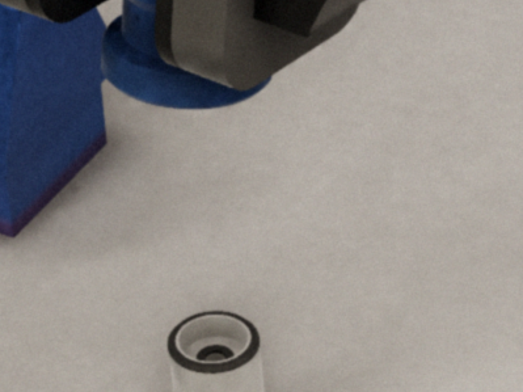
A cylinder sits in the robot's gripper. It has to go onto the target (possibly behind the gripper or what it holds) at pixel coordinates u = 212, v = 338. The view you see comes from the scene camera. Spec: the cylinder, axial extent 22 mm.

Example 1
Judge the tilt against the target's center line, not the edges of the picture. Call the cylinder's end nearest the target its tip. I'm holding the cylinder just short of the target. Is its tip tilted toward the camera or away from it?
Toward the camera.
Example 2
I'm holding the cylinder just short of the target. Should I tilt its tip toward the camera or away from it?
Away from the camera.
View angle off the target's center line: 50.1°
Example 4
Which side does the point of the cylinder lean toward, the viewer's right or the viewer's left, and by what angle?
The viewer's left, 6.9°
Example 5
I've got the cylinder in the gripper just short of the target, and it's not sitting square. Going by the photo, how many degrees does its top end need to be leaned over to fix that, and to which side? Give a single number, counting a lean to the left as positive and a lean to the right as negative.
6.9°
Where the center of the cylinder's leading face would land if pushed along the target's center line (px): [212, 339]
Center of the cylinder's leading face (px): [186, 73]
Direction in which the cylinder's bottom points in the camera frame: [-0.07, 0.86, 0.51]
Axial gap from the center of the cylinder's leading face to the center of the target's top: 29.5 mm
